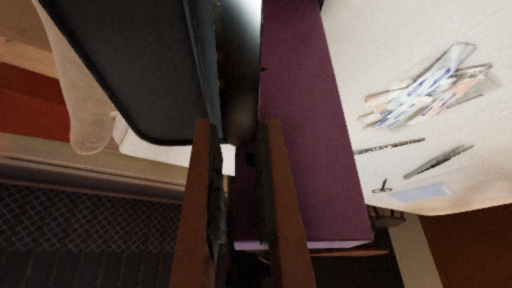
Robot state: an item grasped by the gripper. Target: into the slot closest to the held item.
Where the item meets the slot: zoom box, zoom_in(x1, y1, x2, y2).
zoom_in(140, 40, 310, 210)
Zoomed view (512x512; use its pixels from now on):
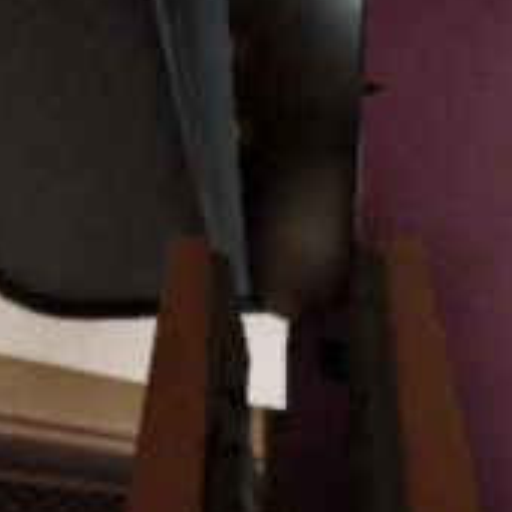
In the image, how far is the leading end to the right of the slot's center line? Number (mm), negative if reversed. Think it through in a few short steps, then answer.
Leading end at (301, 314), slot at (377, 359)
Gap along the axis ≈ 13.9 mm
Pushed straight in, it lands at (303, 360)
Its miss has a component of 74.5 px to the left
Scale that way ≈ 6.97 px/mm
Offset = 74.5 / 6.97 = 10.7 mm
Final answer: -10.7
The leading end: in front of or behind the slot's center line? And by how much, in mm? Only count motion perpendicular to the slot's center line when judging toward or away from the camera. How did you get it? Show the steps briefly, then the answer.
Leading end at (301, 314), slot at (377, 359)
Gap along the axis ≈ 13.9 mm
Pushed straight in, it lands at (303, 360)
Its miss has a component of 6.9 px toward the viewer
Scale that way ≈ 6.33 px/mm
Offset = 6.9 / 6.33 = 1.1 mm
Final answer: In front, 1.1 mm
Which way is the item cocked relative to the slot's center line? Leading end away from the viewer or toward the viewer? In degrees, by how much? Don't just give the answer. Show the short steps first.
If it were straight, the item would be seen about 28° from end-on
It's seen about 40° from end-on
Its tail end leans 40 - 28 = 12° away from the viewer, so its leading end points toward the viewer
Final answer: Toward, 12 deg
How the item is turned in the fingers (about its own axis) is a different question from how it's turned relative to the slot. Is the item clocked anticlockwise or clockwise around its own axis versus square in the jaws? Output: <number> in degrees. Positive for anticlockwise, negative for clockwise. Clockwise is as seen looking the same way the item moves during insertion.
0
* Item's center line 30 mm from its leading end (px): (298, 111)
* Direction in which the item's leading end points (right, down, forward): [-0.04, 0.65, 0.76]
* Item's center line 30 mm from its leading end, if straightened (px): (297, 157)
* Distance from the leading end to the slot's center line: 10.7 mm
